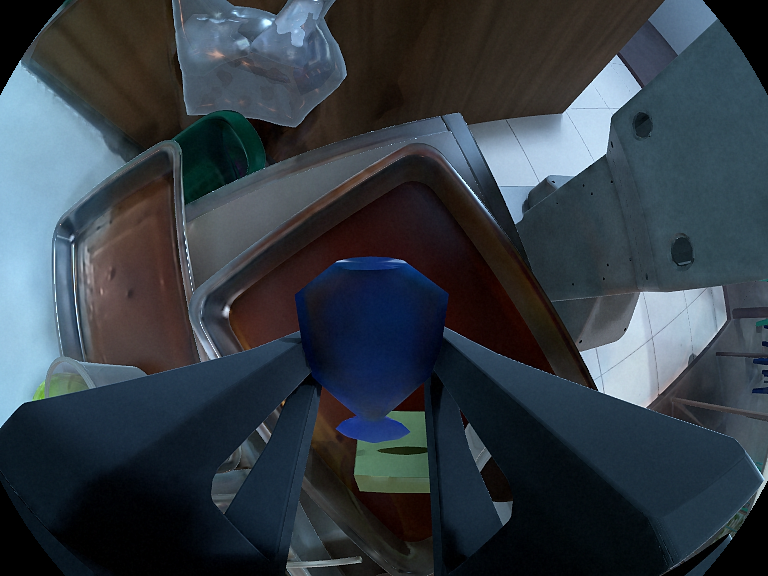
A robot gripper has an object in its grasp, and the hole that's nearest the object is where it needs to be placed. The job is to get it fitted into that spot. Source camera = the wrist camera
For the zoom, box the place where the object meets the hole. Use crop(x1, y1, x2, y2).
crop(170, 216, 530, 576)
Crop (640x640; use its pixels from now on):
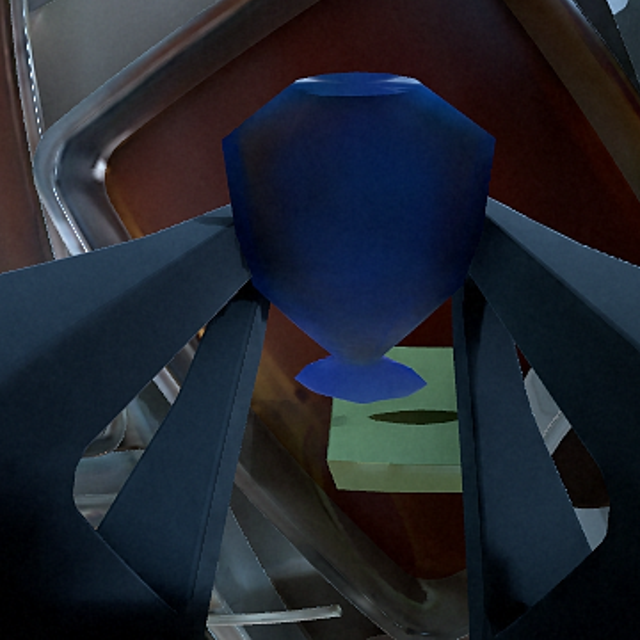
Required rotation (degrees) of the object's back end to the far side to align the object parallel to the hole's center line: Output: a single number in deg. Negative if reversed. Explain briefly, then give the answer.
If it were straight, the object would be seen about 21° from end-on
It's seen about 11° from end-on
Its back end leans 21 - 11 = 10° to the near side, so its leading end points to the far side
So: 10
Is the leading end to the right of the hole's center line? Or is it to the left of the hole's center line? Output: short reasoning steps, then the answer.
Leading end at (361,398), hole at (420,417)
Gap along the axis ≈ 28.5 mm
Pushed straight in, it lands at (363,427)
Its miss has a component of 55.8 px left
Scale that way ≈ 3.01 px/mm
Offset = 55.8 / 3.01 = 18.5 mm
So: left
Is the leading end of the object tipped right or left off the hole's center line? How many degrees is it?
2 degrees left
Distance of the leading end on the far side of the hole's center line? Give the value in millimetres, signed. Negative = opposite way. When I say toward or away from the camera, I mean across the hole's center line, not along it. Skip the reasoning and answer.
-5.0
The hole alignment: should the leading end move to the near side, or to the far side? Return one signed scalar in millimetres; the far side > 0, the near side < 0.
5.0
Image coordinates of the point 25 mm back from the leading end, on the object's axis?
(361,378)
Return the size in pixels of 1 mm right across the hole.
3.0
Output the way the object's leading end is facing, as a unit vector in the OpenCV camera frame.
[-0.03, 0.66, 0.76]
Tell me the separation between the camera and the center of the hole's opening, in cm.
18.5 cm
